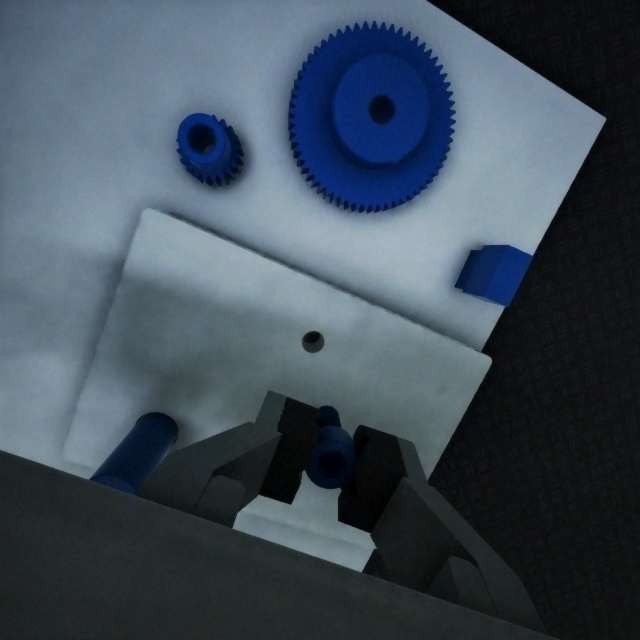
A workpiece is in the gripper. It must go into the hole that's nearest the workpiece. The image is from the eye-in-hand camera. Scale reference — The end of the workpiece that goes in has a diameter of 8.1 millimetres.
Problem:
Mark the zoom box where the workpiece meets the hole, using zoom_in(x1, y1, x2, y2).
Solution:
zoom_in(190, 320, 390, 520)
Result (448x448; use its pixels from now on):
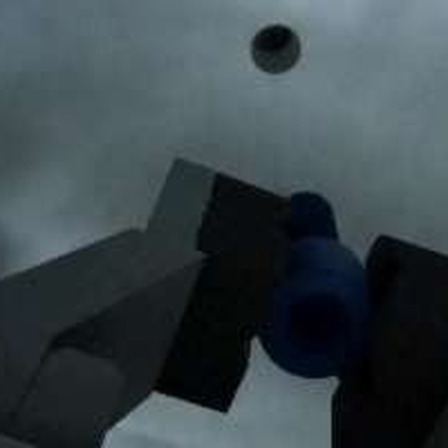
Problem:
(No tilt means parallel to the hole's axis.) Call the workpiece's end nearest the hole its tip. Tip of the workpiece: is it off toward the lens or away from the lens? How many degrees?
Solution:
Away from the lens, 7°
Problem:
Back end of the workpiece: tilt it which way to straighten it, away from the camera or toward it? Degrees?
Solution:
Away from the camera, 7°
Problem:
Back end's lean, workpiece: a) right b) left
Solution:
b
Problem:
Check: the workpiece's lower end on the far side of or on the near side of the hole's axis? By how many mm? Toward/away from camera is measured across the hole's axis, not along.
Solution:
far side, 16 mm
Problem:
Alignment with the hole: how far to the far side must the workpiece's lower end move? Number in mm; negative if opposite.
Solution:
-16
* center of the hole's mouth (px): (276, 49)
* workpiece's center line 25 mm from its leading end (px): (314, 310)
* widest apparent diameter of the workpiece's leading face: 57 px
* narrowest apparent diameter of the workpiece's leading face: 54 px
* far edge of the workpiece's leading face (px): (312, 243)
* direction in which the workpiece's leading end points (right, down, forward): [-0.02, -0.11, 0.99]
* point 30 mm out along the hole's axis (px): (294, 108)
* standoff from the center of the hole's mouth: 31 mm
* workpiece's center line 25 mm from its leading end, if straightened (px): (333, 330)
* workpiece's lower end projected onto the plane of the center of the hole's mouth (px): (284, 134)
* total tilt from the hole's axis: 7°
